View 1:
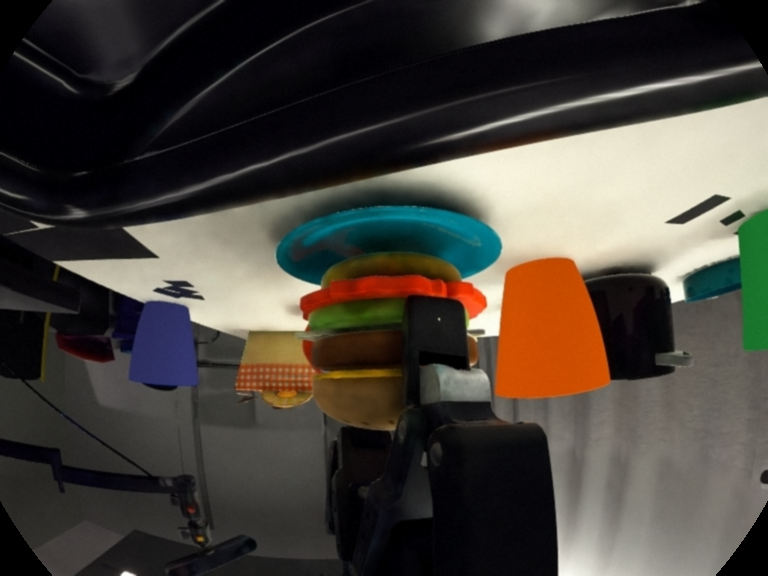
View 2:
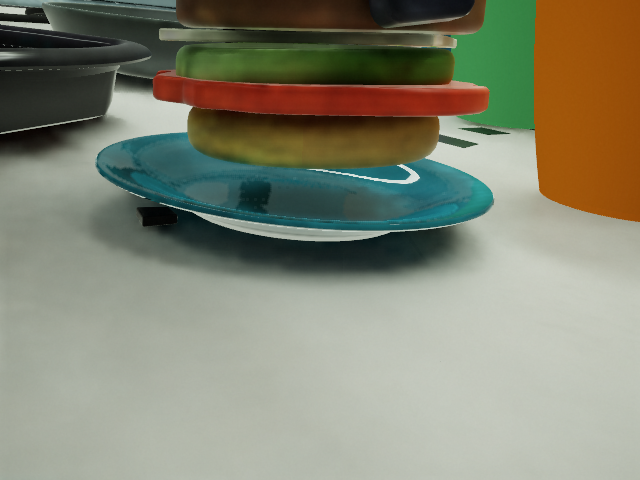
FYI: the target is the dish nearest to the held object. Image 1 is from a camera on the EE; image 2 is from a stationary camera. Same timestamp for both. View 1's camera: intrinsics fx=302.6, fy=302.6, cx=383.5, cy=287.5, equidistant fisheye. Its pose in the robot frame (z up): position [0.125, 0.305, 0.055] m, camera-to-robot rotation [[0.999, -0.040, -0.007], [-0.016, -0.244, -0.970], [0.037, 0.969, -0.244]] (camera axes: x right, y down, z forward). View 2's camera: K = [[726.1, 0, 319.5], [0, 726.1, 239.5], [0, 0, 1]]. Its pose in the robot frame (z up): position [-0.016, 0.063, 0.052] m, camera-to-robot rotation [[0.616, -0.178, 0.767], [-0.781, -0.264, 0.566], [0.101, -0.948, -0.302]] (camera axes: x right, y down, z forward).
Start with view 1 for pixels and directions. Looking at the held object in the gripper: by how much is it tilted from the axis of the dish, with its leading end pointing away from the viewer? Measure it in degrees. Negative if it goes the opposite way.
4.8
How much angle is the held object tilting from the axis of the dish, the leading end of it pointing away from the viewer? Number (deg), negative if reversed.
4.8
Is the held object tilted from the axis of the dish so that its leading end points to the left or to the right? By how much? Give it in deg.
Right, 0.9°
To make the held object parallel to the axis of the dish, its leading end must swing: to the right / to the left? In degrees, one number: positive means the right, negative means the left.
-0.9
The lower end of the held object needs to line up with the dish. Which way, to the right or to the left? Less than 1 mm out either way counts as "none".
none
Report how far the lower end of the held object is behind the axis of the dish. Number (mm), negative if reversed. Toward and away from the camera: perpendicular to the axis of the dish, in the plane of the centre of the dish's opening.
4.3
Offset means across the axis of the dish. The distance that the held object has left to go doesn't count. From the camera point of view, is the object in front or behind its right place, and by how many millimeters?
Behind, 4.3 mm
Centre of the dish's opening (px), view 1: (389, 264)
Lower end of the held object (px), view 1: (391, 277)
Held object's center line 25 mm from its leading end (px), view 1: (393, 332)
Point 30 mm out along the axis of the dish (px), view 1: (392, 332)
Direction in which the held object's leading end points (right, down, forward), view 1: [-0.02, -0.95, 0.32]
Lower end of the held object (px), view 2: (313, 152)
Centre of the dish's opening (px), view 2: (297, 167)
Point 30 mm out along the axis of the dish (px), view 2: (308, 47)
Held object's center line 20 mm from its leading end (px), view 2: (315, 70)
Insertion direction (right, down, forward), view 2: [-0.10, 0.95, 0.30]
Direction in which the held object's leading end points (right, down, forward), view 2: [-0.03, 0.96, 0.27]
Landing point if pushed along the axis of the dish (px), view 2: (311, 170)
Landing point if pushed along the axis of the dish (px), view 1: (391, 267)
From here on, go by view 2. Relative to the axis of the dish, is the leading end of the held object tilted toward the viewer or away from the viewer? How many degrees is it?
Toward, 2.2°
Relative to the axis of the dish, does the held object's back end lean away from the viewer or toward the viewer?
Away
